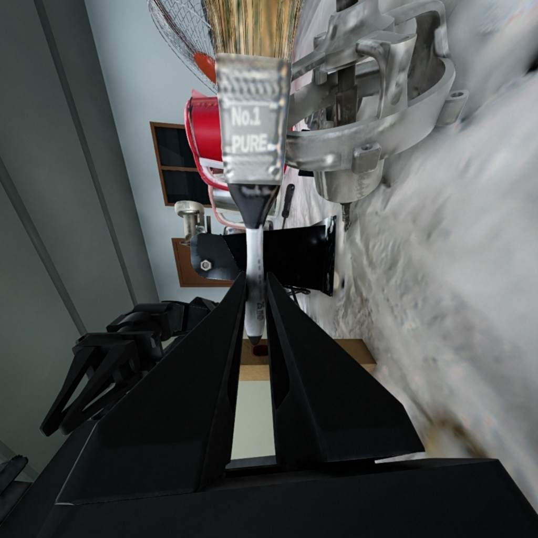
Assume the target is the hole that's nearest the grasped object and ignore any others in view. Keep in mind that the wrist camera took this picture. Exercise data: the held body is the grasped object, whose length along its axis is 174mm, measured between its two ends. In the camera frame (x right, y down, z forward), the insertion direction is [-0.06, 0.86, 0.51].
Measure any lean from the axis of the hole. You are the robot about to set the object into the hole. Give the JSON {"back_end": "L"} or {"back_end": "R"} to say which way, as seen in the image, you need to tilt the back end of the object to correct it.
{"back_end": "R"}

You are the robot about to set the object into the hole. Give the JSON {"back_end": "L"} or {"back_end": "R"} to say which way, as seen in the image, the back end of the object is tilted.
{"back_end": "L"}

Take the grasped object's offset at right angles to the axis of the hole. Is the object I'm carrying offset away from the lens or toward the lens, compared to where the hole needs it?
It's offset away from the lens.

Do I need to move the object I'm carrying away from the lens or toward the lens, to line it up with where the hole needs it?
I need to move it toward the lens.

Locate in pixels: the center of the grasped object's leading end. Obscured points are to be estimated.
(255, 343)

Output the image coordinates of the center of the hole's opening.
(261, 350)

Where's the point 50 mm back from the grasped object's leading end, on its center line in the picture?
(253, 292)

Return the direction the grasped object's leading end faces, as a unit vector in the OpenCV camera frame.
[-0.02, 0.86, 0.51]

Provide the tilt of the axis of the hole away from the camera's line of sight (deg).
33°

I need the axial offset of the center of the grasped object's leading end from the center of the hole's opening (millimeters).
3.6 mm

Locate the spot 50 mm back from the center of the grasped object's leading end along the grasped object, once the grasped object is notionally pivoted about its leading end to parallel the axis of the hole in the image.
(256, 292)

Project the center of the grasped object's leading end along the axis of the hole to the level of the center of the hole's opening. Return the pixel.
(255, 346)
